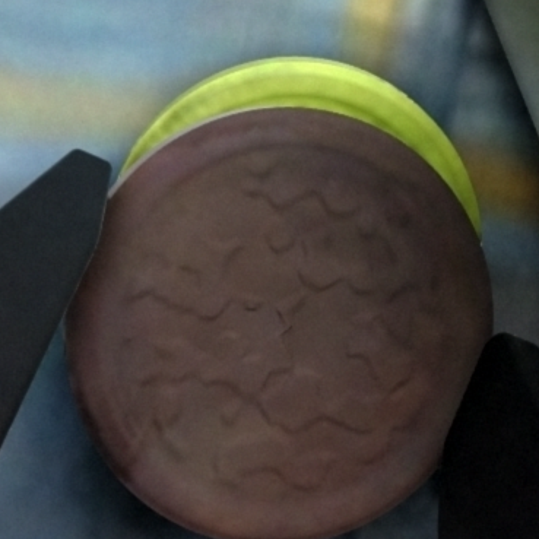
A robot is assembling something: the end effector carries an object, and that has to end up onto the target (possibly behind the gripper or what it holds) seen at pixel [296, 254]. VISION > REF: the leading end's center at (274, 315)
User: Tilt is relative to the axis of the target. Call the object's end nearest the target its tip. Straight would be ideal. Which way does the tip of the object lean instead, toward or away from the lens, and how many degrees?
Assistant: Away from the lens, 8°
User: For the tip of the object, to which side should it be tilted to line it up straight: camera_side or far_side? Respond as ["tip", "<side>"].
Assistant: ["tip", "camera_side"]
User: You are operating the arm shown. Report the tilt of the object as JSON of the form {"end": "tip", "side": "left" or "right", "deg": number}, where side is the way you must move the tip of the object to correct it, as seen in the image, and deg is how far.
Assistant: {"end": "tip", "side": "right", "deg": 12}
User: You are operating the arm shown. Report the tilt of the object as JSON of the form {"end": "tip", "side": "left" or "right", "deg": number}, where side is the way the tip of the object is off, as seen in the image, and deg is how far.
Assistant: {"end": "tip", "side": "left", "deg": 12}
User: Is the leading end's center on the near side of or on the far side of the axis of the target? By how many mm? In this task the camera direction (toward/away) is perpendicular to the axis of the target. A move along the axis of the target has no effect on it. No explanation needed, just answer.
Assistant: Far side, 2 mm
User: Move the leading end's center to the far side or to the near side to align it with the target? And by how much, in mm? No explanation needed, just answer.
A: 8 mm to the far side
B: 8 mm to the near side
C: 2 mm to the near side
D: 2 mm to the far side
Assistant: C
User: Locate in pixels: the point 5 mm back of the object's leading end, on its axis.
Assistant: (286, 325)
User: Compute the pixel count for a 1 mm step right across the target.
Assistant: 8.6
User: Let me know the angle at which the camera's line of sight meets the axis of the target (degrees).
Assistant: 20°
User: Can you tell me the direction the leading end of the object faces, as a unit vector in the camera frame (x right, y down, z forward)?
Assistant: [-0.19, -0.03, 0.98]
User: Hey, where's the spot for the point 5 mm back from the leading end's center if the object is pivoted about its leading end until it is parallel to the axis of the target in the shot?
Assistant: (277, 334)
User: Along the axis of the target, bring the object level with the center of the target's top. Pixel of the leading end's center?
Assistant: (269, 279)
